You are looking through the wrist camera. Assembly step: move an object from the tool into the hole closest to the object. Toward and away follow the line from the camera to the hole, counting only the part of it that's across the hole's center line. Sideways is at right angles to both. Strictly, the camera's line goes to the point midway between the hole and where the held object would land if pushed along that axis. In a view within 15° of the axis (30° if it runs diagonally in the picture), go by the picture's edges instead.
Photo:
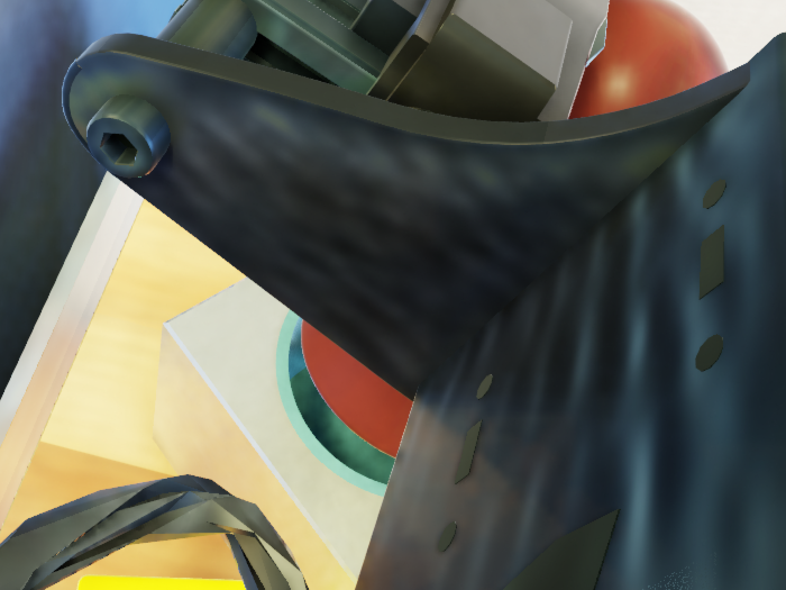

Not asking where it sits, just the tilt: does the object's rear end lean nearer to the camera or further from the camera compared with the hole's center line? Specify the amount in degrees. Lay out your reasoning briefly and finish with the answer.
If it were straight, the object would be seen about 29° from end-on
It's seen about 49° from end-on
Its rear end leans 49 - 29 = 20° further from the camera, so its leading end points nearer to the camera
=> Further, 20°
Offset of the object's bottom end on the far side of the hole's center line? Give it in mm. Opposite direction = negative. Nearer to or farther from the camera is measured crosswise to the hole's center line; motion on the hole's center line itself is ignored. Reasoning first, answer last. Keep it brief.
Leading end at (408, 368), hole at (412, 368)
Gap along the axis ≈ 10.0 mm
Pushed straight in, it lands at (395, 393)
Its miss has a component of 30.3 px nearer to the camera
Scale that way ≈ 5.2 px/mm
Offset = 30.3 / 5.2 = 5.8 mm
=> -5.8
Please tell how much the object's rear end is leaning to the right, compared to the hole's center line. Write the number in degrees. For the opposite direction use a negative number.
7
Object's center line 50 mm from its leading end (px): (582, 146)
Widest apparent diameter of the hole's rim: 248 px
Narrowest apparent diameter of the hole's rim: 218 px
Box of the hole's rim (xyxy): [289, 261, 529, 488]
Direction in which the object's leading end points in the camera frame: [-0.48, 0.67, 0.56]
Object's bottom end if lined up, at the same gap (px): (426, 342)
